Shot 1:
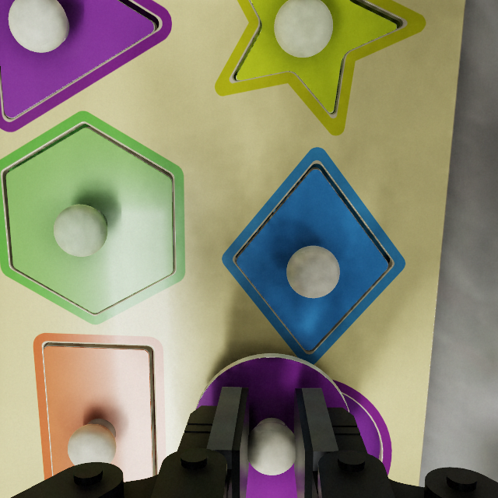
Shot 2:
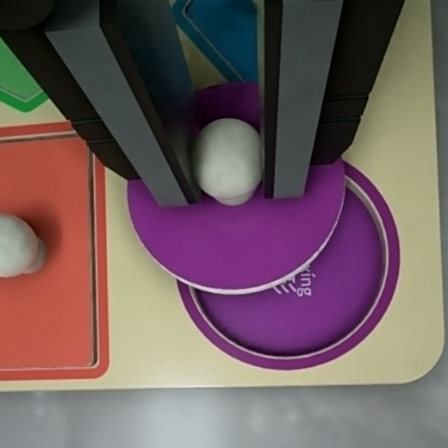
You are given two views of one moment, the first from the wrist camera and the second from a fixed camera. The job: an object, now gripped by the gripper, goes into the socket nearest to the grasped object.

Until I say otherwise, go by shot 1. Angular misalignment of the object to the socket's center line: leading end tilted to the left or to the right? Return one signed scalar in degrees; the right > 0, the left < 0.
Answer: -1

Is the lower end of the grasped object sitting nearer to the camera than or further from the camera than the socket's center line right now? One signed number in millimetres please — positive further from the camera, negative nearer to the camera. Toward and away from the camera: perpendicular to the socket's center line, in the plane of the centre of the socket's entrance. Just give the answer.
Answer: -13

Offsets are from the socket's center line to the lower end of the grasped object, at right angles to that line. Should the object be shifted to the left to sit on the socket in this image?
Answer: No

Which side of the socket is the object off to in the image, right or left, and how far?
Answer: Left, 9 mm

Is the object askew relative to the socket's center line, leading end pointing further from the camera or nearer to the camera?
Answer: Further

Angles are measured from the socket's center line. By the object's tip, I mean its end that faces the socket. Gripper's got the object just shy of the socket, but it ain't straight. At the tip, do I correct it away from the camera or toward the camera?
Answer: Toward
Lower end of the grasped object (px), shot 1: (271, 428)
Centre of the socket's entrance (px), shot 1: (305, 454)
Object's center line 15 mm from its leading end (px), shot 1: (271, 456)
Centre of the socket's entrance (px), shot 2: (284, 257)
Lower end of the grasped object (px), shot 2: (235, 190)
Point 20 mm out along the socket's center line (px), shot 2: (286, 232)
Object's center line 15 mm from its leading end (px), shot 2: (225, 145)
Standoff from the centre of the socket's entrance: 8 mm
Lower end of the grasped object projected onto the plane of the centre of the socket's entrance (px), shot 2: (239, 204)
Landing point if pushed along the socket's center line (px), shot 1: (272, 413)
